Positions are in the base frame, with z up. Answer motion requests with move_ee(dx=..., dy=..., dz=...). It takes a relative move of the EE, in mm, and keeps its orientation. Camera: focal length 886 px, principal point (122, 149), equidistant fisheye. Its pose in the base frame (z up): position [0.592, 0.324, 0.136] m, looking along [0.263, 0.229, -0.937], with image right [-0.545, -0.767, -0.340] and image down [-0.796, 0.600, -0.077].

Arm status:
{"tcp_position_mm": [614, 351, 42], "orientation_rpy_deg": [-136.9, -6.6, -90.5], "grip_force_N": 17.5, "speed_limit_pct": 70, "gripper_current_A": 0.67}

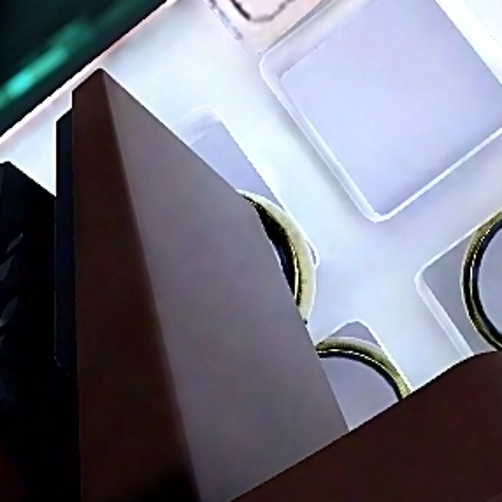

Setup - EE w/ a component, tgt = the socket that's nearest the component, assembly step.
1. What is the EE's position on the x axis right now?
614

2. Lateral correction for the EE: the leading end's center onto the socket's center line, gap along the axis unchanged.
move_ee(dx=9, dy=3, dz=0)
